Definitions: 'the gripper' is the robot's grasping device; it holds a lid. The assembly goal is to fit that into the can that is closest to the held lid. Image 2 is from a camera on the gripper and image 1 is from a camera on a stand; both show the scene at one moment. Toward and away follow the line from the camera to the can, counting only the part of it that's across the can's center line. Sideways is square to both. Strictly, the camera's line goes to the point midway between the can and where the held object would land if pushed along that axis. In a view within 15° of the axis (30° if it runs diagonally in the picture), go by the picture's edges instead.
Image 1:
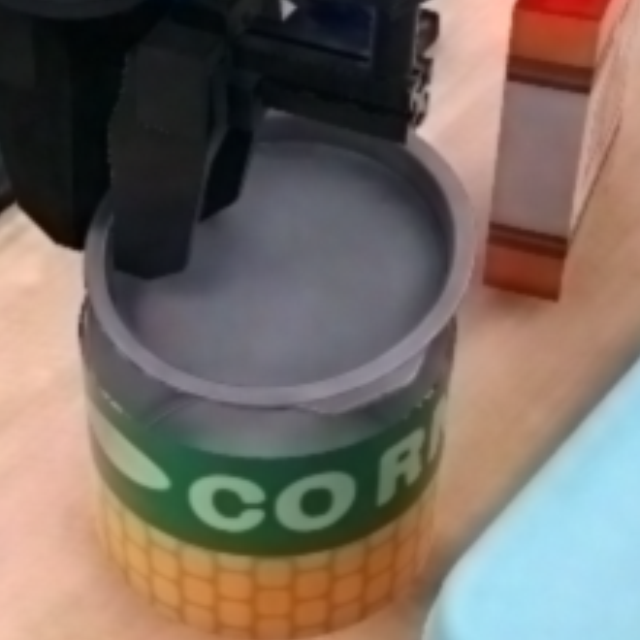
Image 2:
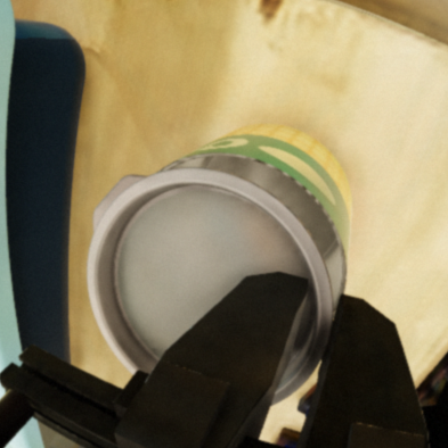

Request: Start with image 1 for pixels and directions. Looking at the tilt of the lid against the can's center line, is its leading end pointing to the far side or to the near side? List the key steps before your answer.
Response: If it were straight, the lid would be seen about 47° from end-on
It's seen about 37° from end-on
Its rear end leans 47 - 37 = 10° to the near side, so its leading end points to the far side
Answer: Far side
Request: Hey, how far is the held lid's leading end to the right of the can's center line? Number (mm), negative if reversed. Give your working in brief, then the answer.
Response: Leading end at [276, 273], can at [263, 327]
Gap along the axis ≈ 11.9 mm
Pushed straight in, it lands at [275, 322]
Its miss has a component of 12.4 px right
Scale that way ≈ 5.76 px/mm
Offset = 12.4 / 5.76 = 2.2 mm
Answer: 2.2
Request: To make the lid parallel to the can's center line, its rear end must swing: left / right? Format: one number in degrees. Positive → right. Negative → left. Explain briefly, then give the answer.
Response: Leading end at [276, 273]
10 mm back along its center line: [273, 238]
If it were straight, that would be at [277, 230]
The difference has a component of 3.8 px left
At about 6.06 px/mm, that's 3.8 / 6.06 = 0.6 mm
Its rear end leans asin(0.6 / 10) = 3° that way, so its leading end points right
Answer: 3
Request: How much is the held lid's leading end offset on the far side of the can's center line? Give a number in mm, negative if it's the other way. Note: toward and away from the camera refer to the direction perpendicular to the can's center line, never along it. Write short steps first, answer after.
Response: Image 1: leading end at [276, 273], can at [263, 327]
Image 2: leading end at [208, 293], can at [228, 266]
Let g be the gap along the axis, d the offset away from image 1's camera, and s the offset to the right in image 1
s ≈ 2.2 mm
In image 1 it looks 9.4 mm out along the axis: 0.72 g + 0.7 d = 9.4
In image 2 it looks -0.5 mm across the axis (right is positive): 0.74 d - 0.67 s = -0.5
Solving: g = 11.8 mm, d = 1.3 mm
Answer: 1.3
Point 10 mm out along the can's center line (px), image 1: [263, 286]
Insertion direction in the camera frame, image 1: [0.15, 0.70, 0.69]
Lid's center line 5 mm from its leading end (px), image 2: [200, 301]
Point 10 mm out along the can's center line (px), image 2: [216, 284]
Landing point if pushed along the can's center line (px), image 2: [223, 271]
